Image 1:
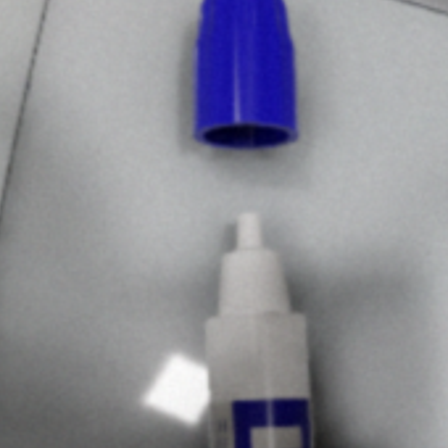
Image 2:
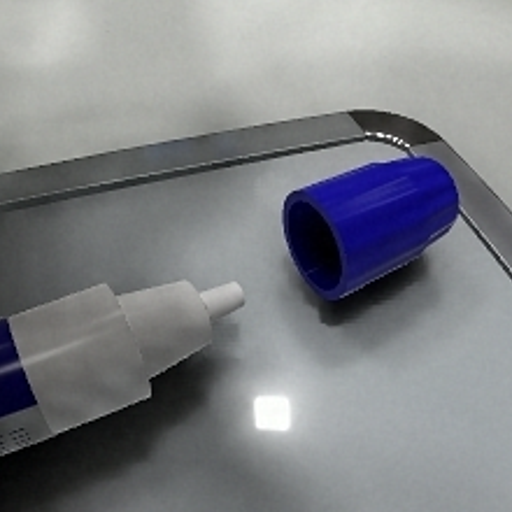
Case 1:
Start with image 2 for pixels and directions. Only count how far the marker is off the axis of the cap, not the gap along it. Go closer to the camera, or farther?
Closer.
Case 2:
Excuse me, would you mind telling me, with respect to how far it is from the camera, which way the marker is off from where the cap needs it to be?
Too far from the camera
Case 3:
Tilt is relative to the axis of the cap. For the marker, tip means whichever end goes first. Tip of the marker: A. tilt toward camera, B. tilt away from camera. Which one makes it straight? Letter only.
A
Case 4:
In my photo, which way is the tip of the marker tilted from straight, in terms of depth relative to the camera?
Away from the camera
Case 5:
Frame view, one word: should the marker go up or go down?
up
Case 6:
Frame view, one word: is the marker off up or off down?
down
